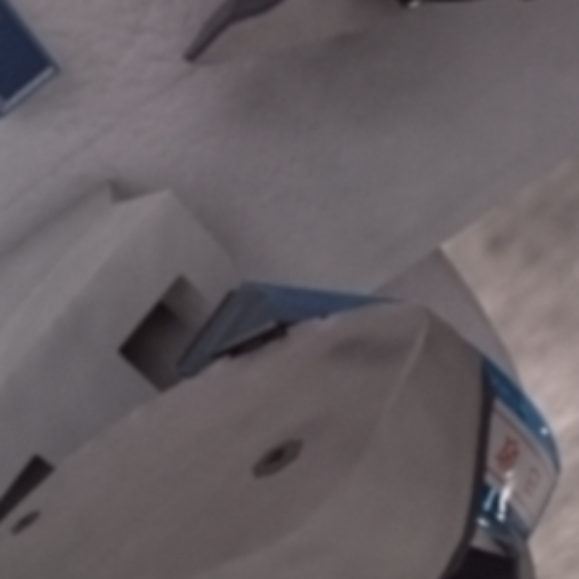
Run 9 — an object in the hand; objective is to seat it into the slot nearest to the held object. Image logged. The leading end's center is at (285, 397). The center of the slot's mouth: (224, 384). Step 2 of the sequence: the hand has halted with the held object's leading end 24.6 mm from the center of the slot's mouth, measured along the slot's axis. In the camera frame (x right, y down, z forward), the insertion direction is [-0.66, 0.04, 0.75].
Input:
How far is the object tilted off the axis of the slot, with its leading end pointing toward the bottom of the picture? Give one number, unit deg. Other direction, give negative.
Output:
-1
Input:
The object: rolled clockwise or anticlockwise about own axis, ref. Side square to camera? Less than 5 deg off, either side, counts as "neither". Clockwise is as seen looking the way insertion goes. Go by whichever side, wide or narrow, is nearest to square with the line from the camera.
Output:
clockwise
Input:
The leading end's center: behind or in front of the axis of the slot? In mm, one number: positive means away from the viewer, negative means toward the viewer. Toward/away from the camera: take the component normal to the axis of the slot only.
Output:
-0.4
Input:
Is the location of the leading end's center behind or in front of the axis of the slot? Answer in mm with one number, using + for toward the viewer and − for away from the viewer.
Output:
0.4
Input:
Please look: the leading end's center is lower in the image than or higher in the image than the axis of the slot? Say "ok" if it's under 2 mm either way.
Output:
ok
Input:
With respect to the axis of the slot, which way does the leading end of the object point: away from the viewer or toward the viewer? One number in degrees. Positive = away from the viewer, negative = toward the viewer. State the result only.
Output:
4
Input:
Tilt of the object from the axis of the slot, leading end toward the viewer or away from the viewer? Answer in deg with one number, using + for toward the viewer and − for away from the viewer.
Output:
-4
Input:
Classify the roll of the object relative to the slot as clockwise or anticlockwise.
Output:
anticlockwise
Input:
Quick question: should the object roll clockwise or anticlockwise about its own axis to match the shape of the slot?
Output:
clockwise
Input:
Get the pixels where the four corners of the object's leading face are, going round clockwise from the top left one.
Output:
(228, 288), (378, 421), (336, 490), (172, 365)
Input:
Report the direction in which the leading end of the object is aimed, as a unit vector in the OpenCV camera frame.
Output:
[-0.60, 0.04, 0.80]
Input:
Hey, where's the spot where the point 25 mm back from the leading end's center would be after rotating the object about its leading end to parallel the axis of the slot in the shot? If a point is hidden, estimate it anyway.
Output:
(371, 418)
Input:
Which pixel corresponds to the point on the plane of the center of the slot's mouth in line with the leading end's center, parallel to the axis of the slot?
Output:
(223, 381)
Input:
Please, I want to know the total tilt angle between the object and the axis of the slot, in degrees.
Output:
4
